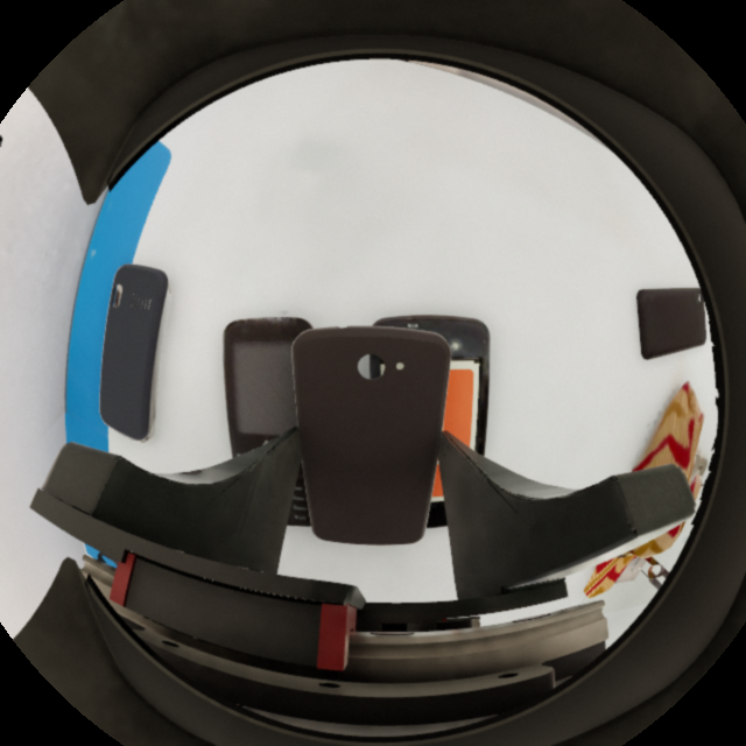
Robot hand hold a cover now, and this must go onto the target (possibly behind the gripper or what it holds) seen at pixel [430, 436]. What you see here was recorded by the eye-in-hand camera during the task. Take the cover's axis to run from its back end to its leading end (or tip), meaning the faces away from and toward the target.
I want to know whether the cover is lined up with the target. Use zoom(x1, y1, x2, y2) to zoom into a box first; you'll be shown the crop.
zoom(160, 280, 540, 660)
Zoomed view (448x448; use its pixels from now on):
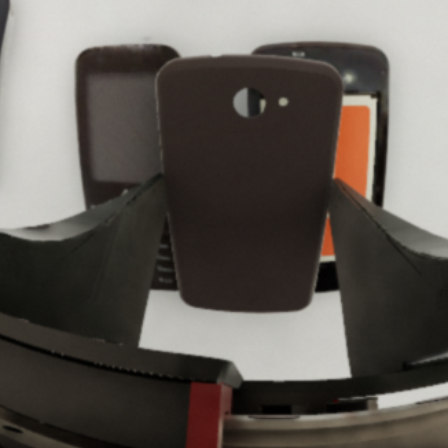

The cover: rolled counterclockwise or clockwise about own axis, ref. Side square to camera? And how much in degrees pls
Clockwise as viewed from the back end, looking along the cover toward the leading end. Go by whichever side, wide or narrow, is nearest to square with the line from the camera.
Counterclockwise, 2 degrees

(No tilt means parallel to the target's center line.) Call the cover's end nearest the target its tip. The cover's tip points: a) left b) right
b

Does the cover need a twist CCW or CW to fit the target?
It needs a 2° twist CCW.

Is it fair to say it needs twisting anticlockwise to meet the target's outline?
Yes

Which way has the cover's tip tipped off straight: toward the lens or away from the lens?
Toward the lens, by 12°.

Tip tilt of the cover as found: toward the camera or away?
As found, the tip is tilted 12° toward the camera.
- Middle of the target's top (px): [319, 184]
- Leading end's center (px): [247, 208]
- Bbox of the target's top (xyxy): [260, 92, 378, 265]
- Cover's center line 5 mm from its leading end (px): [246, 215]
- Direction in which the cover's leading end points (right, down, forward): [0.03, -0.35, 0.94]
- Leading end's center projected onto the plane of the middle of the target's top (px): [248, 194]
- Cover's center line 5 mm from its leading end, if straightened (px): [246, 213]
